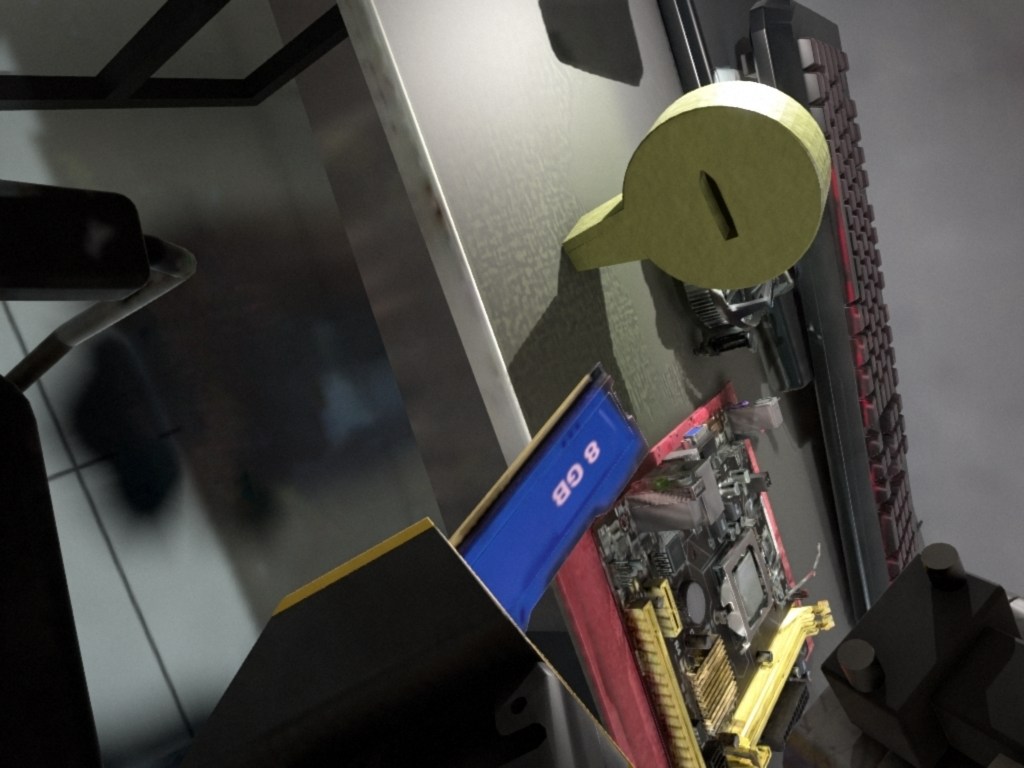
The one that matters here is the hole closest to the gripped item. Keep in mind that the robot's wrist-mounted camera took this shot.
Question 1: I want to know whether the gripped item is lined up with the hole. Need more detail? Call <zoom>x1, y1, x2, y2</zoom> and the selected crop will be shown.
<zoom>250, 160, 820, 730</zoom>
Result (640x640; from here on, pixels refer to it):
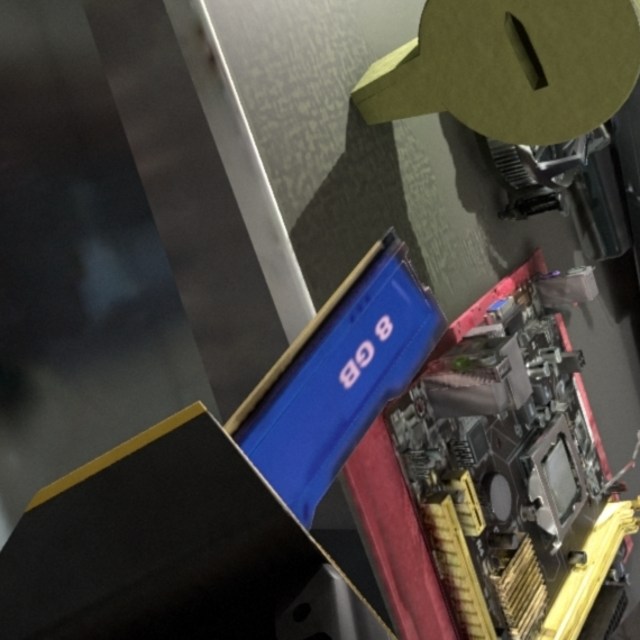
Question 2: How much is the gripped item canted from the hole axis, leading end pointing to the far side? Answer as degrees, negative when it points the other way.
-6.5
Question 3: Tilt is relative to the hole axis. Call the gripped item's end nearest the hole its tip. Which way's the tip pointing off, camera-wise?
Toward the camera.
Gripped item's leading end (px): [417, 275]
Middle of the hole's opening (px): [524, 50]
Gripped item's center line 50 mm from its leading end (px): [317, 408]
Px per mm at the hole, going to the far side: 2.4
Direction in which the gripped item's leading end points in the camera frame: [0.55, -0.60, 0.57]
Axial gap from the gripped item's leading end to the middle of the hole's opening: 137.2 mm
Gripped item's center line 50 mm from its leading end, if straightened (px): [352, 413]
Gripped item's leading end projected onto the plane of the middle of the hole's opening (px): [524, 50]
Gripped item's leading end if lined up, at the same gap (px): [417, 276]
